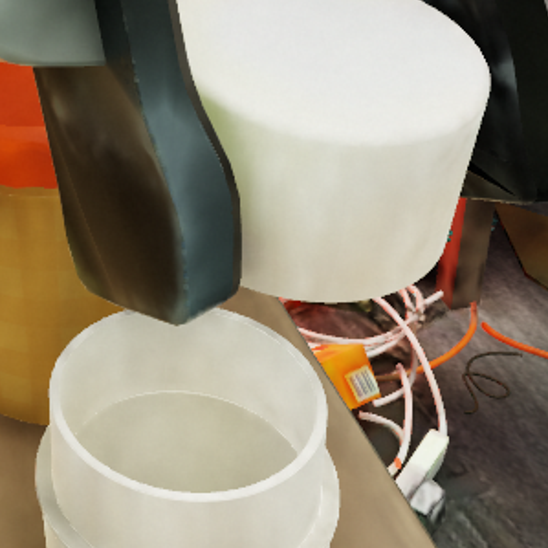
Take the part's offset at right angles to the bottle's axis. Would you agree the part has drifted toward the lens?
No

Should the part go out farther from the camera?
No

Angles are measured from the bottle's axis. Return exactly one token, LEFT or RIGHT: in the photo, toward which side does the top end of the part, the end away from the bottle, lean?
RIGHT

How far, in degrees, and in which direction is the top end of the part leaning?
7° to the right

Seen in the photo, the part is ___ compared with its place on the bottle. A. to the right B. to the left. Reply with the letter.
A

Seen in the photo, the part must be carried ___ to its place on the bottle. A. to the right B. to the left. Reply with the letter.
B

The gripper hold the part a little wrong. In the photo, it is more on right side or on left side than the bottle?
Right side

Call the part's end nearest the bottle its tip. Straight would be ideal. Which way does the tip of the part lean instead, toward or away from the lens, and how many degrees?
Away from the lens, 4°
